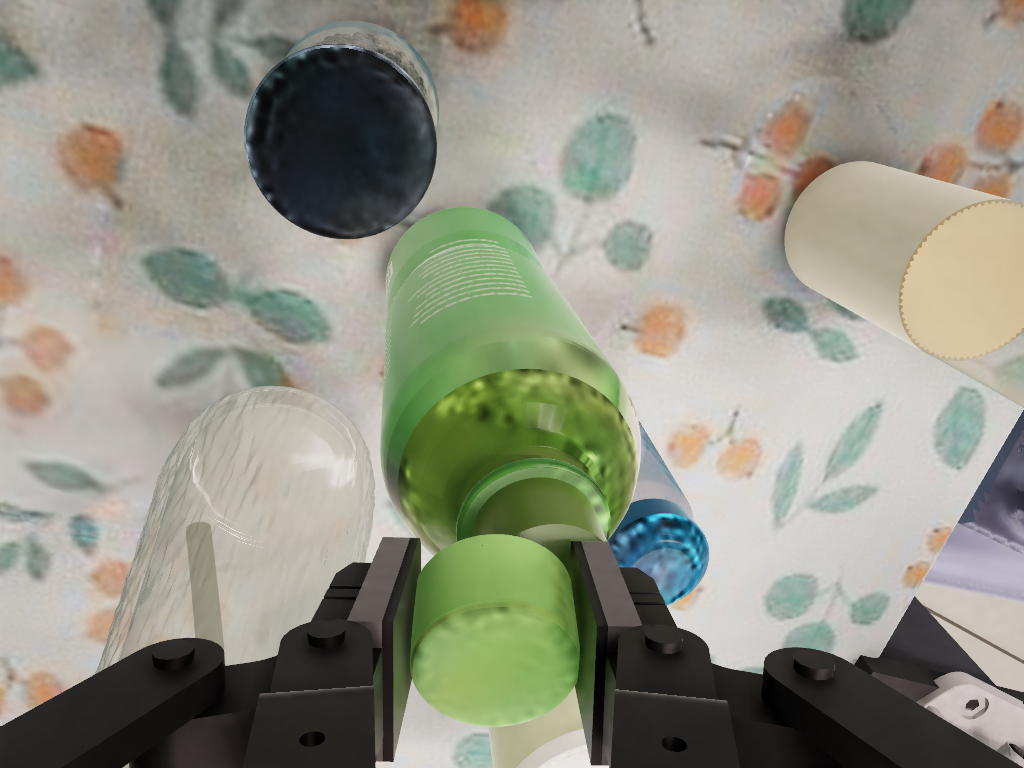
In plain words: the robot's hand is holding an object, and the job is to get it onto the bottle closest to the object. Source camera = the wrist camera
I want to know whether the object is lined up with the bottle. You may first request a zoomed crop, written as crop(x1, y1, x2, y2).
crop(320, 328, 760, 768)
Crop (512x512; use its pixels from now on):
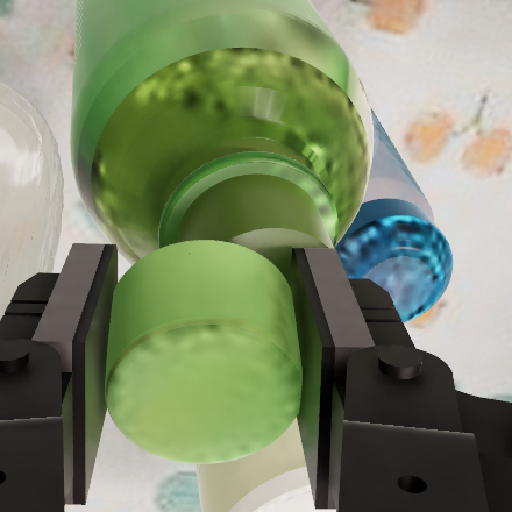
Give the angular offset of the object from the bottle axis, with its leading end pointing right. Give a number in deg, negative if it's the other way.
6
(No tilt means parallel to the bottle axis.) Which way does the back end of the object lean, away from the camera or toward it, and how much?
Away from the camera, 4 degrees.
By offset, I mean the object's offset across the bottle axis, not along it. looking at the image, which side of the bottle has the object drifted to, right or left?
left
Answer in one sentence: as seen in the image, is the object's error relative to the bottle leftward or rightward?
Its error is leftward.
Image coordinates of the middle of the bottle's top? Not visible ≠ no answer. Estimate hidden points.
(266, 297)
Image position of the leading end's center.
(202, 311)
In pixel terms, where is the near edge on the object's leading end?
(183, 240)
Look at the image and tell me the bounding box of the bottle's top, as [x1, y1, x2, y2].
[186, 228, 345, 361]
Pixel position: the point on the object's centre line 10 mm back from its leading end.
(203, 358)
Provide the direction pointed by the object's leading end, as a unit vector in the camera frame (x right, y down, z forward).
[-0.04, -0.48, 0.88]
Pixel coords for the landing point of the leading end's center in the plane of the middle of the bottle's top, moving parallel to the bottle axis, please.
(200, 305)
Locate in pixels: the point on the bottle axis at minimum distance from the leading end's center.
(268, 303)
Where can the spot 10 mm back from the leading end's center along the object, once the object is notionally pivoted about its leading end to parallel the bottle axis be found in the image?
(209, 353)
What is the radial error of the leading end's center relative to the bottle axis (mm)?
11
